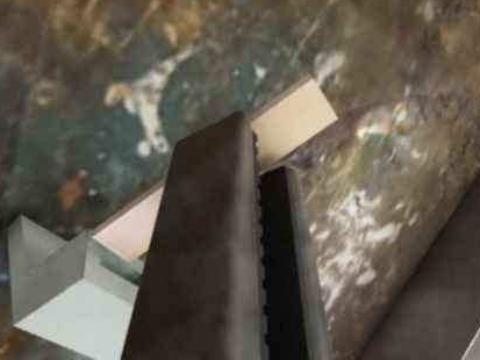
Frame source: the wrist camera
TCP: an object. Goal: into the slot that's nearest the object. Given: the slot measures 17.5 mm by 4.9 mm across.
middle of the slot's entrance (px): x=121, y=269
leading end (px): x=111, y=247
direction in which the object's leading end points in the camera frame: [-0.80, 0.59, 0.14]
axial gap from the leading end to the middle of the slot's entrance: 4 mm
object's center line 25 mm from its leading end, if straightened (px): x=178, y=200
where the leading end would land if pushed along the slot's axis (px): x=101, y=253
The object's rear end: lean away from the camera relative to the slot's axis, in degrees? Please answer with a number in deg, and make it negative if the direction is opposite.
1.3
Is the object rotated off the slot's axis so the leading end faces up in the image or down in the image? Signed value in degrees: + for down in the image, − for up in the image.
0.3
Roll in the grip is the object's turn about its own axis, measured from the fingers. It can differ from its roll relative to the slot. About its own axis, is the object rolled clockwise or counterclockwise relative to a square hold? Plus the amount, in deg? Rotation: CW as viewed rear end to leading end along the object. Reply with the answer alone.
0.1° clockwise
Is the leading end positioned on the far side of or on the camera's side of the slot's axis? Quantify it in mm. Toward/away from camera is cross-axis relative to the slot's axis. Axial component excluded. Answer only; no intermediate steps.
5 mm to the camera's side
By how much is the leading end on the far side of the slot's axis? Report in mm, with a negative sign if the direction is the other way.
-5
